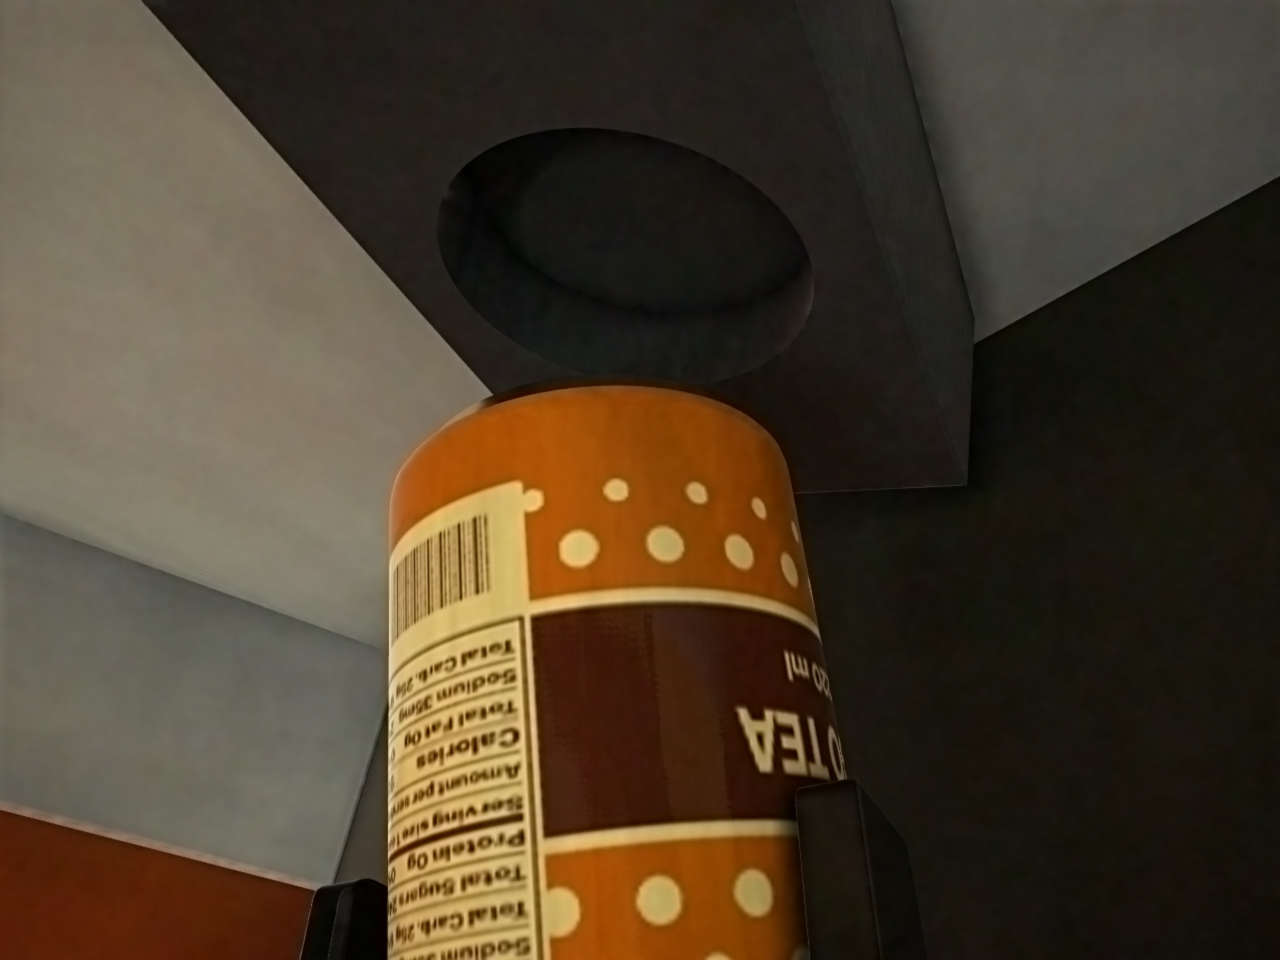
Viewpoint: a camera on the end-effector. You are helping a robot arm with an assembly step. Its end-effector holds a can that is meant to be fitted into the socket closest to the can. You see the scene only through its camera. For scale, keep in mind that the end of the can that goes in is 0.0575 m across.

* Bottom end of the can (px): (588, 461)
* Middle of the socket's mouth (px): (622, 276)
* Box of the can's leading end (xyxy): [419, 368, 751, 531]
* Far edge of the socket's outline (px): (598, 377)
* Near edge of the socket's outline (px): (655, 137)
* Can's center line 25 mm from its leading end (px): (603, 619)
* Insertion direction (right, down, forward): [0.18, -0.86, 0.47]
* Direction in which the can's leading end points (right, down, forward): [-0.11, -0.88, 0.46]
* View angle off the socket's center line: 51°
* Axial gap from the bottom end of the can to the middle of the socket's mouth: 29 mm
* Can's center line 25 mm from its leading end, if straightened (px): (550, 615)
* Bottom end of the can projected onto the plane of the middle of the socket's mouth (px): (625, 307)
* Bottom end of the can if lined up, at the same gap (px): (583, 433)
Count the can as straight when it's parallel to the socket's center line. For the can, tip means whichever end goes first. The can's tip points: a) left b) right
a
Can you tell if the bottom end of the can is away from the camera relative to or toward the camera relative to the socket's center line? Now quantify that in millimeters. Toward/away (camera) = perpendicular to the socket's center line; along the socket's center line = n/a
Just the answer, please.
8 mm away
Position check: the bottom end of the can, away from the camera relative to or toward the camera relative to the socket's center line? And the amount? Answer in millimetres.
8 mm away
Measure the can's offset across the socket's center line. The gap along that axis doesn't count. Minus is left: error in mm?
2 mm
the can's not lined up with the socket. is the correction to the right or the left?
to the left
